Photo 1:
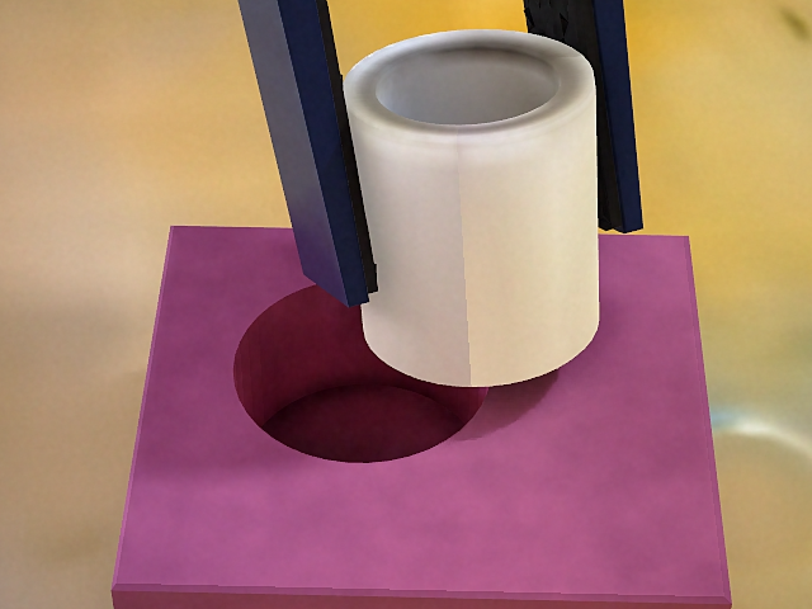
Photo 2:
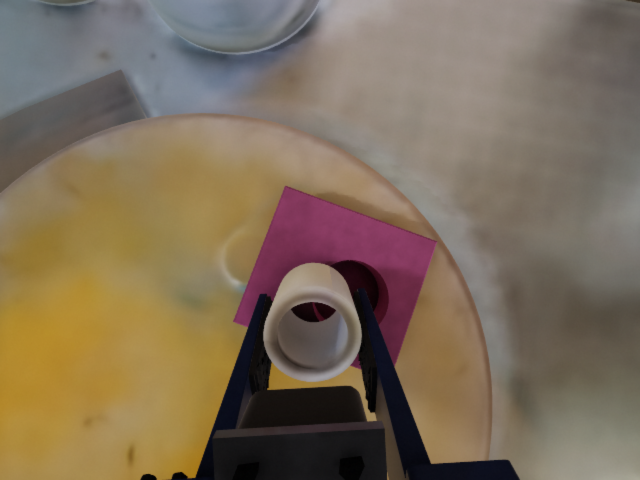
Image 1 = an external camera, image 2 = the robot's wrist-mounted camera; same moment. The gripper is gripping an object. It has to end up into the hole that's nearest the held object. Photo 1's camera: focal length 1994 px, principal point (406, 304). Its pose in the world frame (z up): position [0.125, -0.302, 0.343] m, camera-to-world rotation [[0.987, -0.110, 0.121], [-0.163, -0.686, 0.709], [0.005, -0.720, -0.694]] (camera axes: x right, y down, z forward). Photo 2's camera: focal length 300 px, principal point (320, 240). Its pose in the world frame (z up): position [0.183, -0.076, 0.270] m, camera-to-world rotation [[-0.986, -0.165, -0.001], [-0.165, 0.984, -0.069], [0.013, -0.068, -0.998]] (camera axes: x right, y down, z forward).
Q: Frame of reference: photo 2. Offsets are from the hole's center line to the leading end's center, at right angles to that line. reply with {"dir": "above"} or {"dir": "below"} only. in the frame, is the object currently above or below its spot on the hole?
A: {"dir": "above"}
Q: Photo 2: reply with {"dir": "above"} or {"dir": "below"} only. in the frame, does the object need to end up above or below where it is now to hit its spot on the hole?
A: {"dir": "below"}
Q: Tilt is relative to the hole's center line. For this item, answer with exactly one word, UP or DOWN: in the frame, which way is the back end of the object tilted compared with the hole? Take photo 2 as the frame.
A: DOWN
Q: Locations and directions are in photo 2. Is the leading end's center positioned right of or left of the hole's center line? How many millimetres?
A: Left, 22 mm
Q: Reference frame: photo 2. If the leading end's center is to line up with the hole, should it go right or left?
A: Right
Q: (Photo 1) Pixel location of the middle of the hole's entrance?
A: (362, 366)
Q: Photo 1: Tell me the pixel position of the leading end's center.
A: (481, 323)
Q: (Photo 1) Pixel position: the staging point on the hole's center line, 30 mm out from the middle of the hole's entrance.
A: (360, 241)
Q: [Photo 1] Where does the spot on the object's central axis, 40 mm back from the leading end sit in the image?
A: (469, 122)
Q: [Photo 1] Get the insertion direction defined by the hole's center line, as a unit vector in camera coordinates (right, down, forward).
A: [-0.01, 0.72, 0.69]
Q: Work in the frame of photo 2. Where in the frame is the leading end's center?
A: (313, 297)
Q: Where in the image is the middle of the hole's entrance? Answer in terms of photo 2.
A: (350, 298)
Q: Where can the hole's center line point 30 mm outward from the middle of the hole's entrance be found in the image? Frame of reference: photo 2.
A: (357, 305)
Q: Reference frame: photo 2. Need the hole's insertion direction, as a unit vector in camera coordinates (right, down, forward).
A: [-0.01, 0.07, 1.00]
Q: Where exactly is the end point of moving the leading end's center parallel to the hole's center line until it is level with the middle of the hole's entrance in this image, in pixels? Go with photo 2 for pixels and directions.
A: (313, 296)
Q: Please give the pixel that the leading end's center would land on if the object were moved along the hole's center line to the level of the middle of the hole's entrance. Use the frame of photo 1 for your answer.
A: (480, 342)
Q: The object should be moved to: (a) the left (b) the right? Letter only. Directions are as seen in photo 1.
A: a
